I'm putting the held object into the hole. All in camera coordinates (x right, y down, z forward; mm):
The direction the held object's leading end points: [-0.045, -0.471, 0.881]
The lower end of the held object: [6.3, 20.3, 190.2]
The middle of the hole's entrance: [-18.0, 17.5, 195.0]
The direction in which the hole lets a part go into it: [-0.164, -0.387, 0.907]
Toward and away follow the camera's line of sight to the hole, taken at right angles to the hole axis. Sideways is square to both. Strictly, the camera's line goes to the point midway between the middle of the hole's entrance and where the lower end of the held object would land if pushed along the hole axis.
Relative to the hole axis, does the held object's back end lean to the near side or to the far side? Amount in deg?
far side, 3 degrees
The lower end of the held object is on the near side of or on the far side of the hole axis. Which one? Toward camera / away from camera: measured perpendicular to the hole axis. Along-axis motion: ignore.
far side
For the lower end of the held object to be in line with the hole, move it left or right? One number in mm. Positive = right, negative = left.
-22.3
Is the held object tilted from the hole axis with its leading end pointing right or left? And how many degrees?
right, 8 degrees
